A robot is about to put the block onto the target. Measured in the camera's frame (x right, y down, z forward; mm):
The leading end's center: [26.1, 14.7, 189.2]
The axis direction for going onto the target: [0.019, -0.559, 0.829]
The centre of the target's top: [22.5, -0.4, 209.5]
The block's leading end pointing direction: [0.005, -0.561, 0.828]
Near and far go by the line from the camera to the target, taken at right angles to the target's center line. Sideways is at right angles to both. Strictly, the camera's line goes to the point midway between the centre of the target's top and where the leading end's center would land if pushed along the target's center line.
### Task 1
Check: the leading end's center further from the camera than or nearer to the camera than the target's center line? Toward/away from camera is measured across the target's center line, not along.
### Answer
further
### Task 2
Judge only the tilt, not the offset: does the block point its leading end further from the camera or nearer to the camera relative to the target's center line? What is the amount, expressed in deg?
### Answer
0°
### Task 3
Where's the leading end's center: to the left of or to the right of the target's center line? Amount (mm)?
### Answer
right, 3.8 mm
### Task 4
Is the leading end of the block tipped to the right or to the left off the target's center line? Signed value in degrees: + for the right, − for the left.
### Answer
-1
